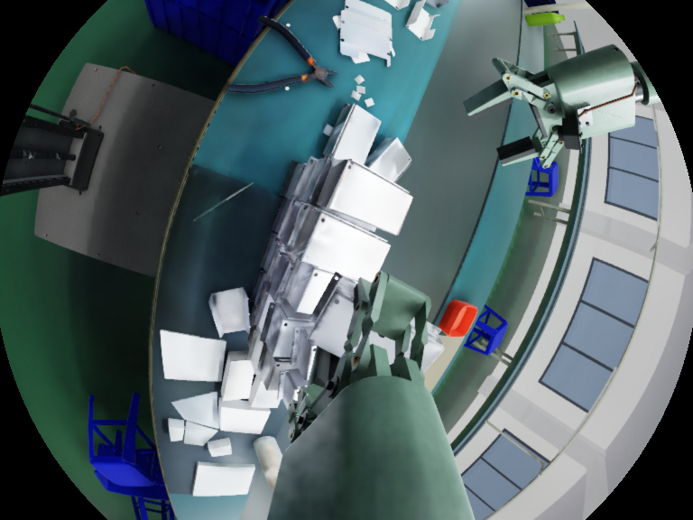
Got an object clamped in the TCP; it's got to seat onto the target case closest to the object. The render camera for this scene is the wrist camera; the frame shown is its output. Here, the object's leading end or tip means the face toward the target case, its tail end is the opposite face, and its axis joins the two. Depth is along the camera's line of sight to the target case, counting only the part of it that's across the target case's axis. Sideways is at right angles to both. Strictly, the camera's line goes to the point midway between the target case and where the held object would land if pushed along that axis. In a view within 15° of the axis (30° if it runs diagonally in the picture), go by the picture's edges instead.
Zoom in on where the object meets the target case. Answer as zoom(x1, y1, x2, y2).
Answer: zoom(230, 210, 500, 480)
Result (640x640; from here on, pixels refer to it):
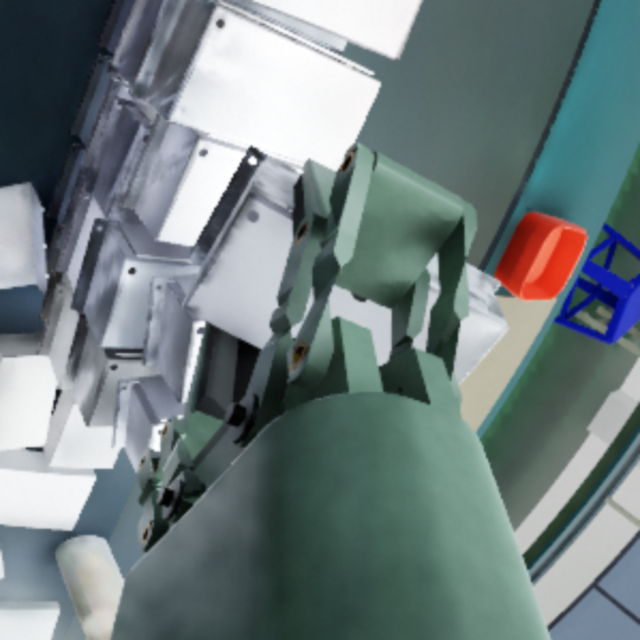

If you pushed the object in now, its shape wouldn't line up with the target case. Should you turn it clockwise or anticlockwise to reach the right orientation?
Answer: Turn it anticlockwise.

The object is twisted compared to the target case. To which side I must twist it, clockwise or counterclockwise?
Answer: Counterclockwise

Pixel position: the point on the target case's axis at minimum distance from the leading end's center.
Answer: (352,289)

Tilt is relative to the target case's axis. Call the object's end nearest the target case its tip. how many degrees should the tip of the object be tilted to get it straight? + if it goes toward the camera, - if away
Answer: +31°

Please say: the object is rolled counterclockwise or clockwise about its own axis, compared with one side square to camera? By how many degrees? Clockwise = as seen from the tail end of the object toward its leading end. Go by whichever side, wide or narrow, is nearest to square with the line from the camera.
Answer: clockwise, 31°

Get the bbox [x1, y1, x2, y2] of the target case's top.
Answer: [159, 140, 358, 263]

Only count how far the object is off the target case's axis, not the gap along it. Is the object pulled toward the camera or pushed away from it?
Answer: pulled

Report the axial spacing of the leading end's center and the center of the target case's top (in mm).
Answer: 68.4 mm

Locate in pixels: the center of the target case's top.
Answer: (266,212)

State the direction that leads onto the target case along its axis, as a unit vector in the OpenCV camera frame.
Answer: [-0.50, -0.31, 0.81]

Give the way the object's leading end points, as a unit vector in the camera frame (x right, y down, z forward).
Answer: [0.12, -0.25, 0.96]

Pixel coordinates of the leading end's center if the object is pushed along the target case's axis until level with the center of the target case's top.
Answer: (258,197)

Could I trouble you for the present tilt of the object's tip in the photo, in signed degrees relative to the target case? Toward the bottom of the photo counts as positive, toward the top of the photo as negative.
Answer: -22°

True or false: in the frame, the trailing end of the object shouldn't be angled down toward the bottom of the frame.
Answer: True

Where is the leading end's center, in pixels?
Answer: (345,273)
